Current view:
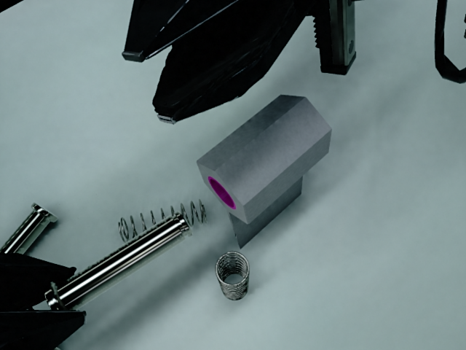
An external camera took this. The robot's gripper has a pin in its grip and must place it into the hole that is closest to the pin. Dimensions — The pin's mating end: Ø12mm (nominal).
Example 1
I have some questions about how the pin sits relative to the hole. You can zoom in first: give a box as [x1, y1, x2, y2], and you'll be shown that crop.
[90, 120, 300, 330]
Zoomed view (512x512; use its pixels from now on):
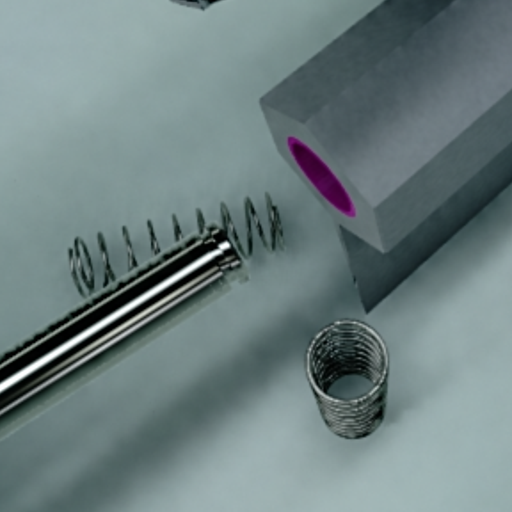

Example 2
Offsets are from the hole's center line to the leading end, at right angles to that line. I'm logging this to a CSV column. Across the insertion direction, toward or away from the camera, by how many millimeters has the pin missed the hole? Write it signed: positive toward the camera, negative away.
3.5

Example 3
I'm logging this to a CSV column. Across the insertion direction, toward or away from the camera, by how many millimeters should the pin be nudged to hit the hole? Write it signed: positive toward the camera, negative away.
-3.5

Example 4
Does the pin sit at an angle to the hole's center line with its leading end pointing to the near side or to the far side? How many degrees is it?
4.0° to the near side

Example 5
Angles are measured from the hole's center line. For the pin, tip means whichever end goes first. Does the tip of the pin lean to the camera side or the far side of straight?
It leans to the camera side, by 4.0°.

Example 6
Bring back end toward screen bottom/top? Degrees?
Toward screen bottom, 7.7°

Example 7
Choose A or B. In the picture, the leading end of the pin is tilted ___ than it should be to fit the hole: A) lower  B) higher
A
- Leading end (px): (234, 248)
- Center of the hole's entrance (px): (321, 177)
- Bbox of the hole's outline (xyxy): [292, 142, 351, 211]
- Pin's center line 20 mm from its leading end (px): (131, 313)
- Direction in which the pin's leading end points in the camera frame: [0.83, -0.52, 0.20]
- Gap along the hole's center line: 20.4 mm
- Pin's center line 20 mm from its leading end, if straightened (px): (140, 326)
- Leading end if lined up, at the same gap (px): (233, 250)
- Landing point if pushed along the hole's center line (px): (323, 173)
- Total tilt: 8.7°
